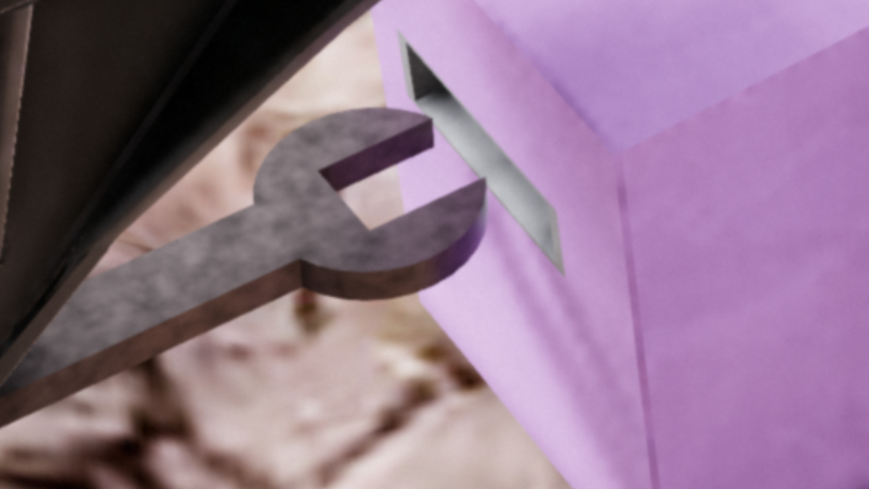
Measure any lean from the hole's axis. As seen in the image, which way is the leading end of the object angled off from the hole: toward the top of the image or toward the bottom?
bottom
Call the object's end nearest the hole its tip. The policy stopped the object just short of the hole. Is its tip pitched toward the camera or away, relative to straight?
Its tip is pitched away from the camera.
